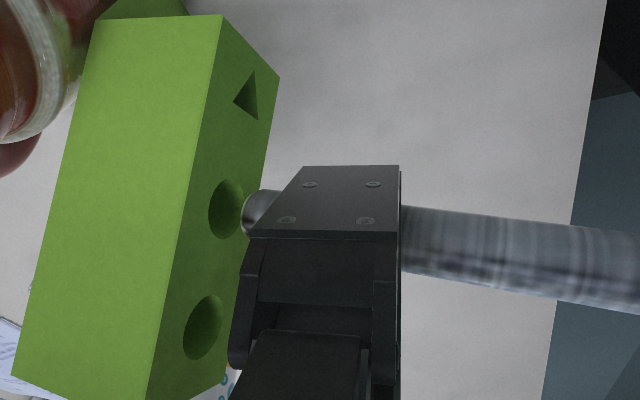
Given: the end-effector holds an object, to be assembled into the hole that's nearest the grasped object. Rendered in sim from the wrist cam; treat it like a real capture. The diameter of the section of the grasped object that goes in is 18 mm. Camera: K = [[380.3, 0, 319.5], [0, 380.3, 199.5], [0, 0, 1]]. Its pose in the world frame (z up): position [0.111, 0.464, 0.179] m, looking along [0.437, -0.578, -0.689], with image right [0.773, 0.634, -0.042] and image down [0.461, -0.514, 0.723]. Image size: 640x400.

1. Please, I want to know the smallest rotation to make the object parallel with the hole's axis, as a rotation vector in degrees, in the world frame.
[0, 0, -1]
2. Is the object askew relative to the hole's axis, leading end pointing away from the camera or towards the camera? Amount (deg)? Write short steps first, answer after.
If it were straight, the object would be seen about 61° from end-on
It's seen about 60° from end-on
Its back end leans 61 - 60 = 1° towards the camera, so its leading end points away from the camera
Final answer: away, 1°
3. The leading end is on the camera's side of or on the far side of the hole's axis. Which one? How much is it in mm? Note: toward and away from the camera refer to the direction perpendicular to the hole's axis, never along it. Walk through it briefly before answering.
Leading end at [252, 214], hole at [227, 208]
Gap along the axis ≈ 7.1 mm
Pushed straight in, it lands at [232, 211]
Its miss has a component of 5.5 px away from the camera
Scale that way ≈ 1.78 px/mm
Offset = 5.5 / 1.78 = 3.1 mm
Final answer: far side, 3.1 mm
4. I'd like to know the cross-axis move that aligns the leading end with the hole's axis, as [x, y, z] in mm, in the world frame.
[-2.4, 1.6, 1.3]
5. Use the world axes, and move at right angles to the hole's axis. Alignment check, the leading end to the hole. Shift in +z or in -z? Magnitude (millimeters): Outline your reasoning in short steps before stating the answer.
Move down in the image ≈ -0.6 mm, along [0.31, -0.57, 0.76]
Move away from the camera ≈ -3.1 mm, along [0.71, -0.40, -0.58]
z: -0.6 × 0.76 + -3.1 × -0.58 = 1.3 mm
Final answer: +z, 1.3 mm
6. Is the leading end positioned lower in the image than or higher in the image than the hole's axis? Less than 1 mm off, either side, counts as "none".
none
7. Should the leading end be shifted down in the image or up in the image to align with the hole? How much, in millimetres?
up, 0.6 mm
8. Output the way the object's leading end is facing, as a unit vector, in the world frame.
[-0.62, -0.73, -0.28]
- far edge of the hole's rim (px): [243, 211]
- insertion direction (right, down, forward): [-0.93, -0.12, 0.34]
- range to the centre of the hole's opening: 12.0 cm
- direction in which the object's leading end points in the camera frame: [-0.93, -0.12, 0.34]
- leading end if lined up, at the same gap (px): [247, 212]
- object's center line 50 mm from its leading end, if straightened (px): [417, 241]
